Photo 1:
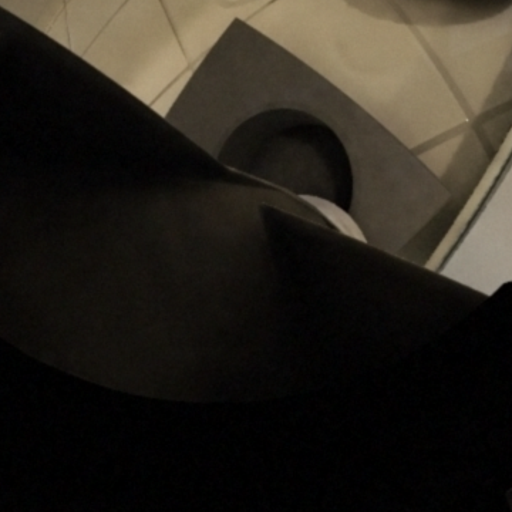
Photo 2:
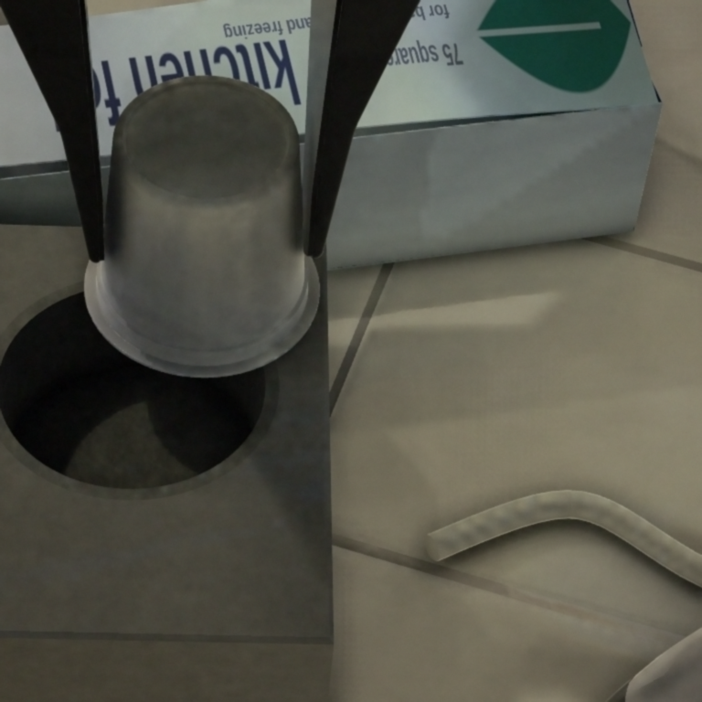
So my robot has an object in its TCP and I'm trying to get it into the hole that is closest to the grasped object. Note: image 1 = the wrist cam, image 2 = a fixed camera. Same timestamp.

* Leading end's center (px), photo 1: (300, 269)
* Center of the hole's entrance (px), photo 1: (275, 185)
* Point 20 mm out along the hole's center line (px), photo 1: (245, 183)
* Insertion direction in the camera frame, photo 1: [0.43, -0.15, 0.89]
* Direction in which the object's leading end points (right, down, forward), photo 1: [0.44, -0.14, 0.89]
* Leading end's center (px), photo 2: (202, 287)
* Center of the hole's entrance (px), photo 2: (132, 383)
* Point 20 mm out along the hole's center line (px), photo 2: (131, 319)
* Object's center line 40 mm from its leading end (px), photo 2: (206, 158)
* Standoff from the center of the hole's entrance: 0.6 mm
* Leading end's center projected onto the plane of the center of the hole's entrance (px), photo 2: (202, 289)
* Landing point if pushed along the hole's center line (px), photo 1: (300, 268)

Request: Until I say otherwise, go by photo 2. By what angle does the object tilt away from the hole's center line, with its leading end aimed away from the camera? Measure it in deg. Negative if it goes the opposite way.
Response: 1

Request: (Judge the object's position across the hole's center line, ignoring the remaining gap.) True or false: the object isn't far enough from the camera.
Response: False

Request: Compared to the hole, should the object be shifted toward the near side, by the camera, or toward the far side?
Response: Toward the near side, 27.1 mm.

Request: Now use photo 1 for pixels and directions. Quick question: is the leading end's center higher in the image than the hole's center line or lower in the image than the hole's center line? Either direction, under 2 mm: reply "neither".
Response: Lower
